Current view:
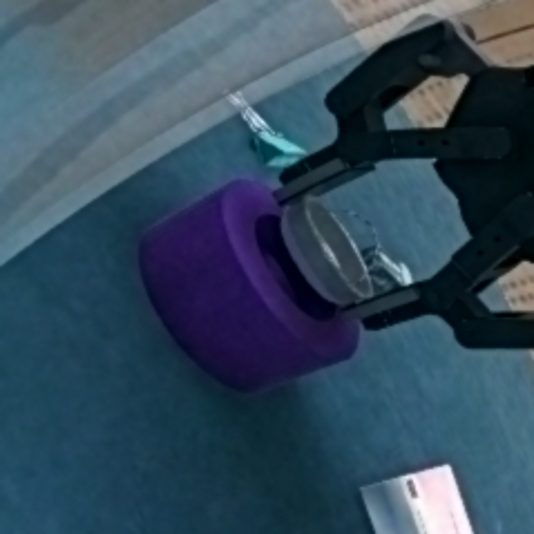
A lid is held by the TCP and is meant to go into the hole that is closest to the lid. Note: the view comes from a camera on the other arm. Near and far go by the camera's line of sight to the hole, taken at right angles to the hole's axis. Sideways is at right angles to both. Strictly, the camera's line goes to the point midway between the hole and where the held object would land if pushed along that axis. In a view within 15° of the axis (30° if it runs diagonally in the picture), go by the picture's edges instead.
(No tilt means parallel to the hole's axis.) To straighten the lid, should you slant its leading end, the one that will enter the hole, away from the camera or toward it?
away
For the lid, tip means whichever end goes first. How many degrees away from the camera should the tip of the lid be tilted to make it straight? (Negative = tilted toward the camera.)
7°
